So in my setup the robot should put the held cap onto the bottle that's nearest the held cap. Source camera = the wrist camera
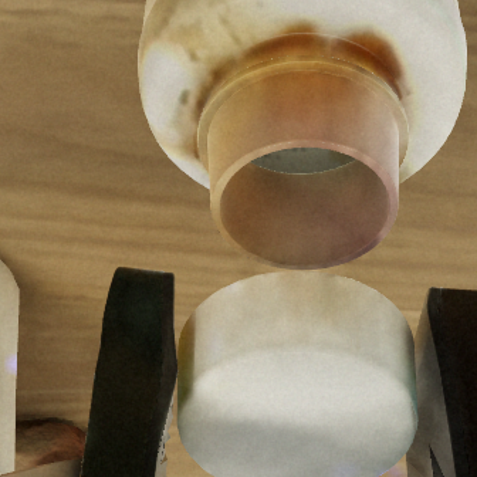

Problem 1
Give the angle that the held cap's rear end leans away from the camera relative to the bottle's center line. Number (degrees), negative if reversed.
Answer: -3
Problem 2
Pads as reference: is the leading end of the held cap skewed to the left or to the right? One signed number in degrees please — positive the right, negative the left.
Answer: 0
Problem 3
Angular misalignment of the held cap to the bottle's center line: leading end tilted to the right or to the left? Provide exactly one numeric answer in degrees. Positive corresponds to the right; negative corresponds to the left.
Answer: 0
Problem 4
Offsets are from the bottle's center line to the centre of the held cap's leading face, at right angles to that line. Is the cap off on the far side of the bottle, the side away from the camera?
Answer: Yes
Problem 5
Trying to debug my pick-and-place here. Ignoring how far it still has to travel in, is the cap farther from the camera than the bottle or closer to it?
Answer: Farther
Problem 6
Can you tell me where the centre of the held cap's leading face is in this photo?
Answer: (295, 349)
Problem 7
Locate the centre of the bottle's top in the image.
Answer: (304, 209)
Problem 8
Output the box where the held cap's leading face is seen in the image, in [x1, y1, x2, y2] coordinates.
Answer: [179, 267, 413, 421]
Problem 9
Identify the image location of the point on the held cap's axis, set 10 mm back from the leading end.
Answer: (297, 419)
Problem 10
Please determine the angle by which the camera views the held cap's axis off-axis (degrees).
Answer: 50°
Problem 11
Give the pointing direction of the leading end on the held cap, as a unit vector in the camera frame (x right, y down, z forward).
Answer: [0.03, -0.69, 0.72]
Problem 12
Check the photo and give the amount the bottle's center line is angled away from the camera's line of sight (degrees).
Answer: 46°
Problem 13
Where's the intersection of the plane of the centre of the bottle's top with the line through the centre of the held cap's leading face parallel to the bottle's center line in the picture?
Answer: (293, 260)
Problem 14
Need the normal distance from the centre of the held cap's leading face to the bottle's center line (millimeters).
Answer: 8.9 mm
